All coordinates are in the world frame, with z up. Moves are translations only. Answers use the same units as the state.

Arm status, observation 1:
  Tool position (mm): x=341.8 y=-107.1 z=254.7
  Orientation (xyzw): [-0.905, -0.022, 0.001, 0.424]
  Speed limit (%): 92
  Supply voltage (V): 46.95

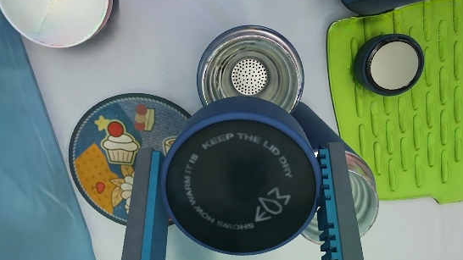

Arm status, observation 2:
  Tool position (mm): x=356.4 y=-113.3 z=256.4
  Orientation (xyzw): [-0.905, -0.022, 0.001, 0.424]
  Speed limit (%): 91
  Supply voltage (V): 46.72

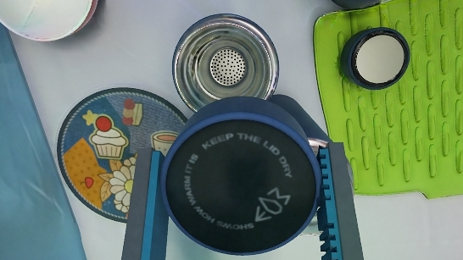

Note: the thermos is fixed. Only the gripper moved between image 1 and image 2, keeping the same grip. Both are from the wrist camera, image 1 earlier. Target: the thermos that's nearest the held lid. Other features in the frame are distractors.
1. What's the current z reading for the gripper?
256.4

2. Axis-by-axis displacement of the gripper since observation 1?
x=14.6 y=-6.2 z=1.7
